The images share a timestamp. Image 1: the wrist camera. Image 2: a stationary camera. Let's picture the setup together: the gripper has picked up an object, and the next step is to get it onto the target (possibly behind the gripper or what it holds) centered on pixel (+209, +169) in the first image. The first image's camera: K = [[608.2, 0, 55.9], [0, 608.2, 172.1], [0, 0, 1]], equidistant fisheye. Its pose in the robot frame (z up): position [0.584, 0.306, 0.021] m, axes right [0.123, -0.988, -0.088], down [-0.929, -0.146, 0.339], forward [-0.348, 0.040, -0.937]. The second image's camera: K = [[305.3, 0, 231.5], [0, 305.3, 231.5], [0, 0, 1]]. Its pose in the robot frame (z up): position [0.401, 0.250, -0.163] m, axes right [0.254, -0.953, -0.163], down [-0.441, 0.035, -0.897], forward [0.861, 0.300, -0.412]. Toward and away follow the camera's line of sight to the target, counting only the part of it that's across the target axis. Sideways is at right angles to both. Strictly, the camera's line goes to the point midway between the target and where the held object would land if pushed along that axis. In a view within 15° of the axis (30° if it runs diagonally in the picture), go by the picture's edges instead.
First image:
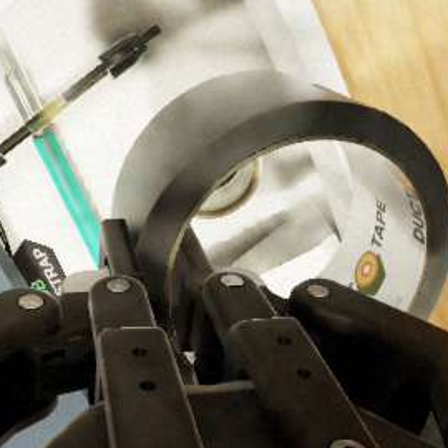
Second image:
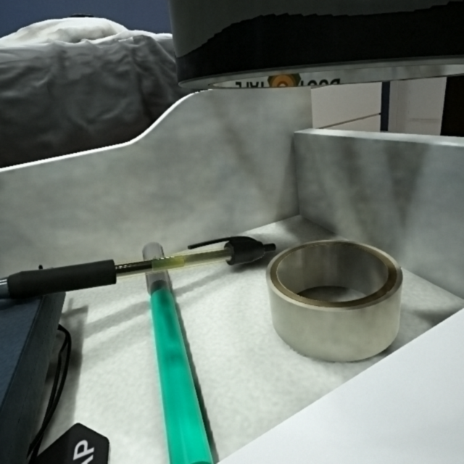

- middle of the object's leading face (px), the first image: [252, 211]
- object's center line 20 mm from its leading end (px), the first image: [272, 236]
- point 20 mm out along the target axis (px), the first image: [216, 185]
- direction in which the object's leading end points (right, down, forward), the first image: [-0.02, -0.31, 0.95]
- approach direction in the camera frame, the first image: [0.09, -0.34, 0.94]
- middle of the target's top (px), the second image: [329, 268]
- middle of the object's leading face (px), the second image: [336, 82]
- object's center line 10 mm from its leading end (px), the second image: [339, 44]
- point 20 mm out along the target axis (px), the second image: [327, 219]
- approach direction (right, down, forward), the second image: [0.16, 0.90, 0.41]
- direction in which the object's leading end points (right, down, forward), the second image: [0.05, 0.91, 0.41]
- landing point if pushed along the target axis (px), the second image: [340, 257]
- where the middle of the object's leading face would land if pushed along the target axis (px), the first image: [222, 154]
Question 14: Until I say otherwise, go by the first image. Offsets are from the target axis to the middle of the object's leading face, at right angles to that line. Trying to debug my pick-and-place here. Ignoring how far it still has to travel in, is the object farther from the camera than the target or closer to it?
Closer
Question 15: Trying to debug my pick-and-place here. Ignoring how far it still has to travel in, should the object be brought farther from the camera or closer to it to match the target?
Farther
